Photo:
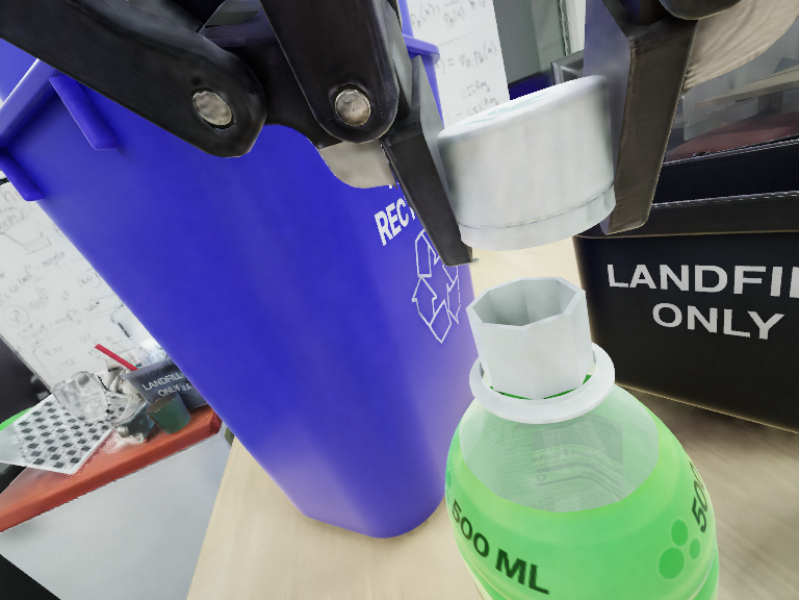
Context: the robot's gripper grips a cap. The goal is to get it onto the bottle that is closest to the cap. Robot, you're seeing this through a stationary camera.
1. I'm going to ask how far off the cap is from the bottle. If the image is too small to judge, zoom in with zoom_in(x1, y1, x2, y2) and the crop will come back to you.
zoom_in(380, 0, 750, 370)
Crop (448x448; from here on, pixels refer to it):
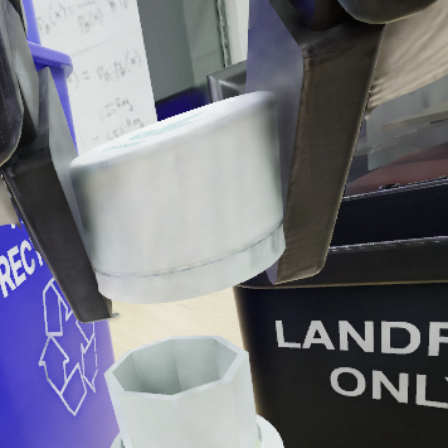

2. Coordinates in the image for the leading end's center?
(183, 262)

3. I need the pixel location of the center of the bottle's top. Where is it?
(171, 363)

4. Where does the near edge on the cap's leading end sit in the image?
(193, 299)

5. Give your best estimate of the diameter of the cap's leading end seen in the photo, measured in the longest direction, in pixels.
193 px

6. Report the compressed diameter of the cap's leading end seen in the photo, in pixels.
65 px

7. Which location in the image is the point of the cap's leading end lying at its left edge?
(97, 284)

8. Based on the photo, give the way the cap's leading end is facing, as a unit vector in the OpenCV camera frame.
[0.34, 0.82, 0.46]

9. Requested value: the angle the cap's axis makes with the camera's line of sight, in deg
69°

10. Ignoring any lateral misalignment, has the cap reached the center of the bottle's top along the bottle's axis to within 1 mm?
no

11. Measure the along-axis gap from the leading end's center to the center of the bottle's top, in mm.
16.4 mm

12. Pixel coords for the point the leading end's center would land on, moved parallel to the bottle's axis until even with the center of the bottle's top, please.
(198, 349)

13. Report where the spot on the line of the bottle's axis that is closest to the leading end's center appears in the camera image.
(153, 276)

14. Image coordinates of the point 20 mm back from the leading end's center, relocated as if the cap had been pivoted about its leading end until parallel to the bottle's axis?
(161, 134)

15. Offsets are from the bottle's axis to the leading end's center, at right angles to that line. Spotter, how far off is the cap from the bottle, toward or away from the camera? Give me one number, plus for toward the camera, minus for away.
-3.9 mm

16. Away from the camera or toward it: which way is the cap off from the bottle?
away

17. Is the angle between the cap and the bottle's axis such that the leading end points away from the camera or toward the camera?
away

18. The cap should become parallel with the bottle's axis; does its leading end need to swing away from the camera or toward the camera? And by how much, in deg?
toward, 6°

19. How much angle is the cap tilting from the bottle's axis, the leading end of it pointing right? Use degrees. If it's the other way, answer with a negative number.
0
